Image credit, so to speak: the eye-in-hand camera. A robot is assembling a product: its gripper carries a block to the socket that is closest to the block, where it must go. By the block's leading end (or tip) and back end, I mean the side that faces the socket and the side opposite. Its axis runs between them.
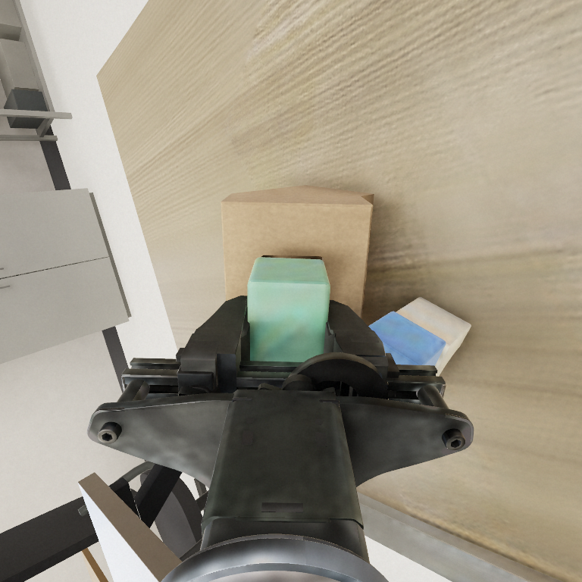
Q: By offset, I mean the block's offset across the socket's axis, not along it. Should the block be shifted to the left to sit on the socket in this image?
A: No
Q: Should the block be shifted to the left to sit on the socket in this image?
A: No
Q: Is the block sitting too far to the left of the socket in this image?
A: Yes
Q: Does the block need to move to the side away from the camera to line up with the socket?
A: Yes
